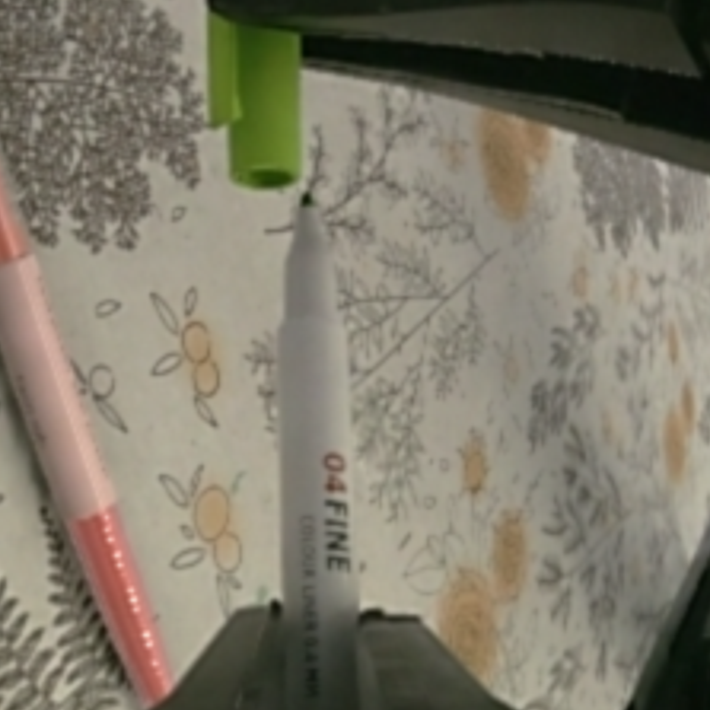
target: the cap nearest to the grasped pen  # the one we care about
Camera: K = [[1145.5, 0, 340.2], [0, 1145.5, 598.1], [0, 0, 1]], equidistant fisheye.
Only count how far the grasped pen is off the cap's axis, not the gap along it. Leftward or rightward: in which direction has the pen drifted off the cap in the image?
Rightward

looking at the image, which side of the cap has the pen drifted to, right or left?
right

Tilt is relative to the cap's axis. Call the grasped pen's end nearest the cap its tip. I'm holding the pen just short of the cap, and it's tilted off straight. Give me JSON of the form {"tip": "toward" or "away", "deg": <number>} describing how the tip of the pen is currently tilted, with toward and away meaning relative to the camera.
{"tip": "away", "deg": 12}
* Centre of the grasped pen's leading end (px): [306, 191]
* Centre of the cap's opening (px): [265, 178]
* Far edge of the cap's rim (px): [265, 187]
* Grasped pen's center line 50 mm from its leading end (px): [317, 510]
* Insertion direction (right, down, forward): [-0.03, -1.00, -0.02]
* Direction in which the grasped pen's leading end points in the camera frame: [-0.04, -0.98, 0.19]
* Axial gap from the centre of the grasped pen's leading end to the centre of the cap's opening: 0.29 cm
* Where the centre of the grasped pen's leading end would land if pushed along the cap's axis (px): [306, 173]
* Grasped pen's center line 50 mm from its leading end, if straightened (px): [315, 522]
